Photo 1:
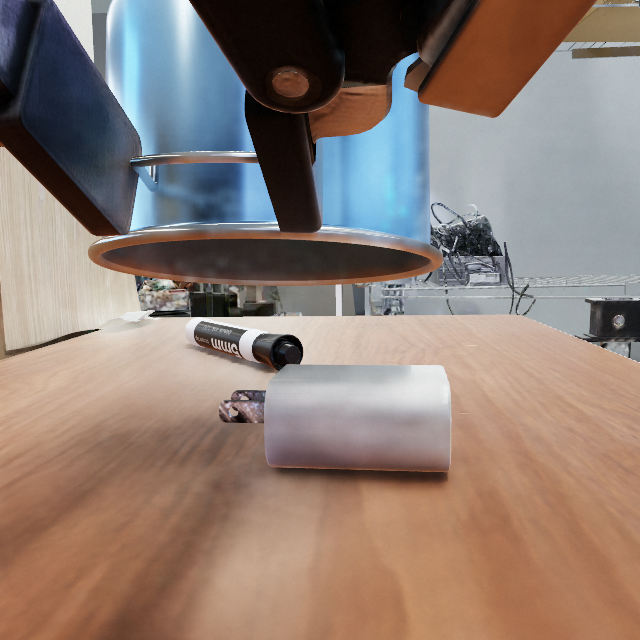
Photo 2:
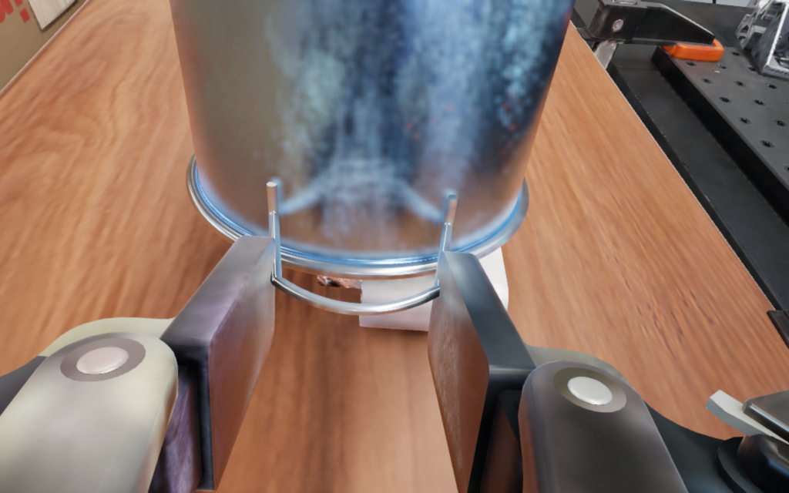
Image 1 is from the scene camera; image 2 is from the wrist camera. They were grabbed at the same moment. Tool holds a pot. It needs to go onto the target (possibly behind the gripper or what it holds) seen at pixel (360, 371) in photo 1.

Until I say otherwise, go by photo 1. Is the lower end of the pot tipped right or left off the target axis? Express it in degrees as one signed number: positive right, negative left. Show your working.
Lower end at [269, 268]
10 mm back along its center line: [270, 233]
If it were straight, that would be at [269, 232]
The difference has a component of 0.7 px right
At about 3.53 px/mm, that's 0.7 / 3.53 = 0.2 mm
Its tail end leans asin(0.2 / 10) = 1° that way, so its lower end points left
Final answer: -1

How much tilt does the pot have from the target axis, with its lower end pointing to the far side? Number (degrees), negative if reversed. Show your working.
If it were straight, the pot would be seen about 89° from end-on
It's seen about 97° from end-on
Its tail end leans 97 - 89 = 8° to the far side, so its lower end points to the near side
Final answer: -8

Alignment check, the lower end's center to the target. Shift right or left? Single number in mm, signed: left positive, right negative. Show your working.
Lower end at [269, 268], target at [360, 371]
Gap along the axis ≈ 28.8 mm
Pushed straight on, it lands at [272, 368]
Its miss has a component of 88.5 px left
Scale that way ≈ 3.54 px/mm
Offset = 88.5 / 3.54 = 25.0 mm
Final answer: -25.0

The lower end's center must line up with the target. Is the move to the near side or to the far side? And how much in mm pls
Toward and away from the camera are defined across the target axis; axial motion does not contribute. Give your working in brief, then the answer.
Photo 1: lower end at [269, 268], target at [360, 371]
Photo 2: lower end at [363, 170], target at [435, 253]
Let g be the gap along the axis, d the offset away from photo 1's camera, and s the offset to the right in photo 1
s ≈ -25.0 mm
In photo 1 it looks 29.4 mm out along the axis: 0.98 g + 0.18 d + 0.01 s = 29.4
In photo 2 it looks 18.8 mm out along the axis: 0.69 g + 0.68 d + 0.25 s = 18.8
Solving: g = 28.9 mm, d = 7.5 mm
Final answer: Near side, 7.5 mm

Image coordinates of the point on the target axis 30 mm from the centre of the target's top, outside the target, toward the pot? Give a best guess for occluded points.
[359, 263]

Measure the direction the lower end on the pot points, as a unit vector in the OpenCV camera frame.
[0.00, 1.00, -0.05]

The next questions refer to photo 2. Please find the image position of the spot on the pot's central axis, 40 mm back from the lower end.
[372, 27]

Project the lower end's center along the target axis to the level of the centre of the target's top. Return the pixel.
[359, 238]
